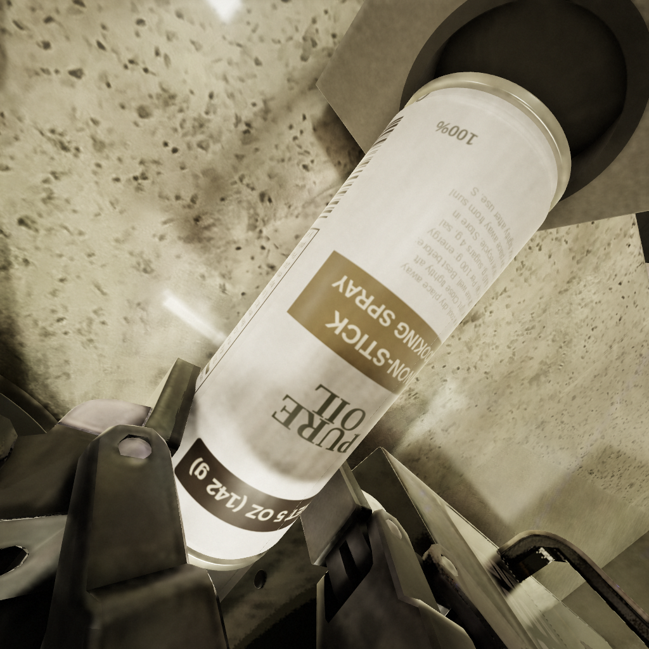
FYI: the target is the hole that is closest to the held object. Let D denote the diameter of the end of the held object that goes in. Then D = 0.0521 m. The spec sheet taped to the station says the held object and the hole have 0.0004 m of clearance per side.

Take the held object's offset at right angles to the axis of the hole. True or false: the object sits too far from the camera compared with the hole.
True

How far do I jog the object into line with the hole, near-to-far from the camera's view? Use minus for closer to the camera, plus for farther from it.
-3.9 mm

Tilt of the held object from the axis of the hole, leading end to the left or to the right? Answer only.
Right

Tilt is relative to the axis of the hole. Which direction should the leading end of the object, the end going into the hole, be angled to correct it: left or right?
left

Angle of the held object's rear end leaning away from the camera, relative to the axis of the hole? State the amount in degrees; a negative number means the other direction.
15

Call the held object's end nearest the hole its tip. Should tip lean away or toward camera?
away
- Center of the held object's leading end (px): [470, 164]
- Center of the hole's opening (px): [491, 134]
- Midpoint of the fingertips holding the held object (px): [248, 415]
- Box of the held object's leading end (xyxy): [400, 70, 572, 223]
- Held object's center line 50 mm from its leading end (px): [366, 296]
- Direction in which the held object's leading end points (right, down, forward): [0.62, -0.78, -0.07]
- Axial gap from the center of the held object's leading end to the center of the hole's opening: 8.3 mm
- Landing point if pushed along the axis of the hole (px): [482, 146]
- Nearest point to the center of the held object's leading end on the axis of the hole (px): [478, 153]
